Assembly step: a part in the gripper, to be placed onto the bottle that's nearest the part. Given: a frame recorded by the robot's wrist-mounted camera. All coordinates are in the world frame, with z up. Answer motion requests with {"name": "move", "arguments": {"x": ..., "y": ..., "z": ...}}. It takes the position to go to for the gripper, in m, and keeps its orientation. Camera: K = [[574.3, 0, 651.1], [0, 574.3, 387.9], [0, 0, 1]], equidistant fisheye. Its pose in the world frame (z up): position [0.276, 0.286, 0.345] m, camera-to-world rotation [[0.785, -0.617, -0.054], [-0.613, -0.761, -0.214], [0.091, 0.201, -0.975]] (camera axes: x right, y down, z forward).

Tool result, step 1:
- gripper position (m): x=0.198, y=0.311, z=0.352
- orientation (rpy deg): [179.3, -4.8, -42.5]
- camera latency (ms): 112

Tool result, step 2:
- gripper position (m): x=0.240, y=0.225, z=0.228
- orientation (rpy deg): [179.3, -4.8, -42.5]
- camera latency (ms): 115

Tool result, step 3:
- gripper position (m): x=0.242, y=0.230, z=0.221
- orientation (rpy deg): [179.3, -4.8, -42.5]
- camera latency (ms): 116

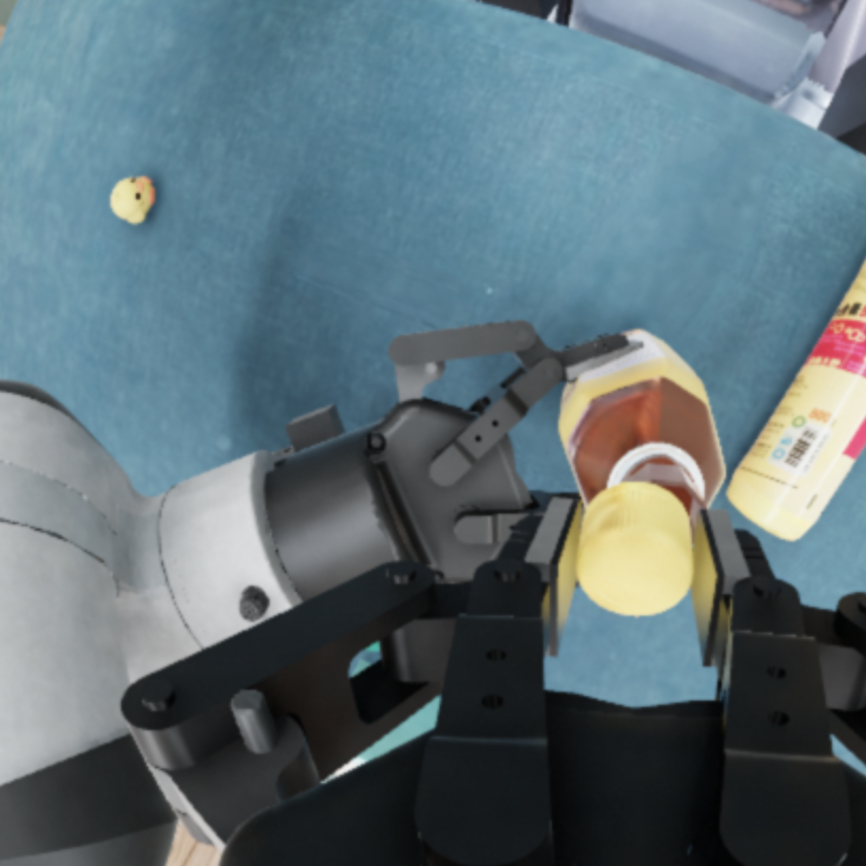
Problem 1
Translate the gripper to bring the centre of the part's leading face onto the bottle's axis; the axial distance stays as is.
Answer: {"name": "move", "arguments": {"x": 0.248, "y": 0.226, "z": 0.221}}

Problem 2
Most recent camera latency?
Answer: 116 ms

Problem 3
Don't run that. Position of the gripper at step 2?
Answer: x=0.240, y=0.225, z=0.228

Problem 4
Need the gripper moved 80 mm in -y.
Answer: {"name": "move", "arguments": {"x": 0.242, "y": 0.150, "z": 0.221}}
